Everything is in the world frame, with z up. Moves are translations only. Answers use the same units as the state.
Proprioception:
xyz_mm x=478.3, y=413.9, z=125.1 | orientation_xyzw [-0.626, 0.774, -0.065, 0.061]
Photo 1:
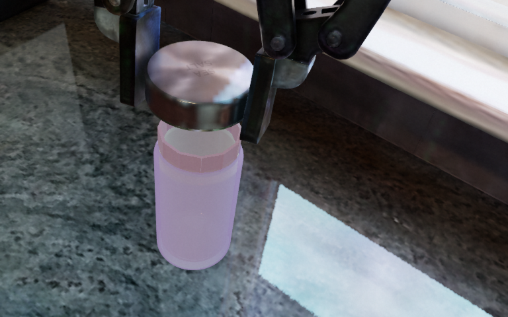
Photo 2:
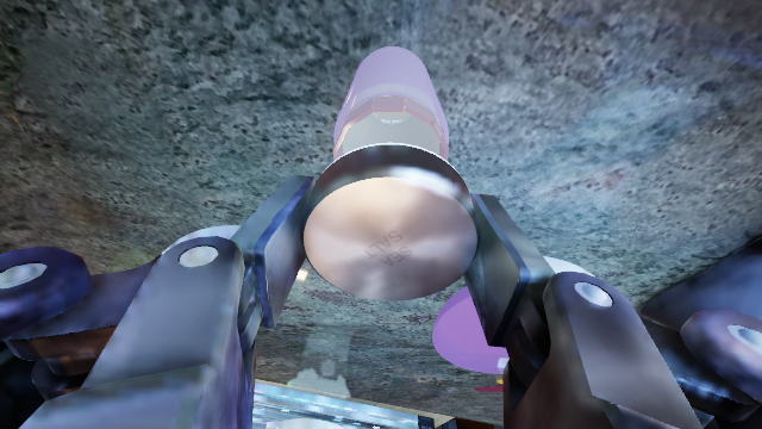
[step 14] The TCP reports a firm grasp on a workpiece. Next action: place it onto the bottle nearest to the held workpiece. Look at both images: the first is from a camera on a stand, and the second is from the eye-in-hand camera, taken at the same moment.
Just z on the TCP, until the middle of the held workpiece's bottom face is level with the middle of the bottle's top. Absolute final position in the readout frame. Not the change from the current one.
x=478.3, y=413.9, z=103.7
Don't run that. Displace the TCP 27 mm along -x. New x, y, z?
x=451.3, y=413.9, z=125.1
